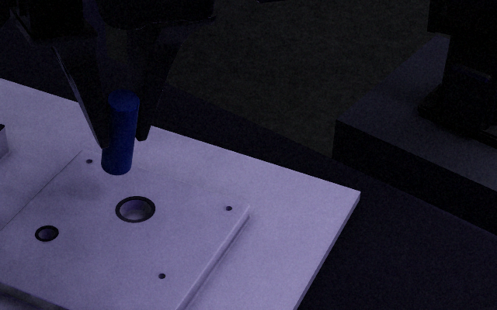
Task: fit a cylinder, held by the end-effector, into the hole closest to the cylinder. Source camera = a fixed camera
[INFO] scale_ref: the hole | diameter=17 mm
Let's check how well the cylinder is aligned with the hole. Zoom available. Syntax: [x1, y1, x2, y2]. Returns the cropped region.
[10, 30, 210, 230]
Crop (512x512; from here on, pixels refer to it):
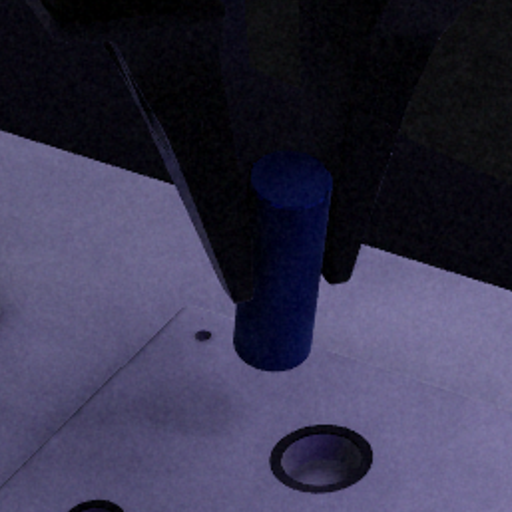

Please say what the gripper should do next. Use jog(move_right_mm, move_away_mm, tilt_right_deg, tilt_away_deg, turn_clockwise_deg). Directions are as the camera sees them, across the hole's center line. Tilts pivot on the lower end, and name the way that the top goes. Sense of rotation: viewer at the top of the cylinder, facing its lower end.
jog(8.4, -5.0, -7, 11, 0)

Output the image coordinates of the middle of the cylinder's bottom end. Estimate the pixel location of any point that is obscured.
(272, 343)

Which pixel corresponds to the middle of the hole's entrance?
(321, 458)

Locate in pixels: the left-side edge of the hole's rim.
(280, 461)

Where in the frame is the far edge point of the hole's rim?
(319, 431)

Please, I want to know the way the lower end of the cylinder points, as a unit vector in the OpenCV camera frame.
[-0.18, 0.66, 0.73]

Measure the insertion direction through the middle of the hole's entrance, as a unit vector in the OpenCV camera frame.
[-0.03, 0.78, 0.62]

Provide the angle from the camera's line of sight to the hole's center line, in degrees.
48°

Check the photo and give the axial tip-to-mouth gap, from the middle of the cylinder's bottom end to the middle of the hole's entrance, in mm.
28.5 mm

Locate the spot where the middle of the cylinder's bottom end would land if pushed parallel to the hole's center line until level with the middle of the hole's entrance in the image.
(280, 445)
